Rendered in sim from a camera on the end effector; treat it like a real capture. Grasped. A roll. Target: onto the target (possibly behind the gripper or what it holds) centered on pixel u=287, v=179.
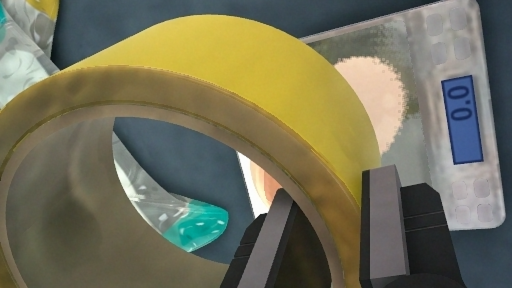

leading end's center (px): (223, 169)
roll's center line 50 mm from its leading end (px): (162, 269)
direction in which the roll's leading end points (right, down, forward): [0.23, -0.43, 0.87]
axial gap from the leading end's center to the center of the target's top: 34 mm
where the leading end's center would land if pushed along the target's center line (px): (262, 138)
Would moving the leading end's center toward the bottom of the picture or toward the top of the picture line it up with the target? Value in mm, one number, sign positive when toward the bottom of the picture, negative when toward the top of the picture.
16
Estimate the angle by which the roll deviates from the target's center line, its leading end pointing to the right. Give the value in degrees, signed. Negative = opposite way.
-9
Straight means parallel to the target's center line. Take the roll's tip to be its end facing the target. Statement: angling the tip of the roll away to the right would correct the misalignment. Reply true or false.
true
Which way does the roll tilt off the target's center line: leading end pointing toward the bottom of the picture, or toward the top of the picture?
up
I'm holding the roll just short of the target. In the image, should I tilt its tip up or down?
Down
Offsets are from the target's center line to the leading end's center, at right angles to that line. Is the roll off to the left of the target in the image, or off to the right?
It's off to the left.
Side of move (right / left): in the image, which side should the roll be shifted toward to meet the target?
Right
